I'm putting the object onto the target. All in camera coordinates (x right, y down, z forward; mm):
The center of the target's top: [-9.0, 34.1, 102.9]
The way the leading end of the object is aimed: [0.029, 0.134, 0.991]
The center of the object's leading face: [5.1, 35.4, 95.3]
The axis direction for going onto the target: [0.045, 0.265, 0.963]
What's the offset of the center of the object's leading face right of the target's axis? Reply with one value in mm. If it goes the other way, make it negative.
+14.4

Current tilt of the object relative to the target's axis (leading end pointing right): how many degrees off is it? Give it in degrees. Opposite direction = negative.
-1

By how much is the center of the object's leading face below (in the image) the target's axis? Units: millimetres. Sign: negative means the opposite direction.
+3.3

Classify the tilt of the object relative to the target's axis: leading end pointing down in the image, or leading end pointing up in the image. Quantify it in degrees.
Up, 8°
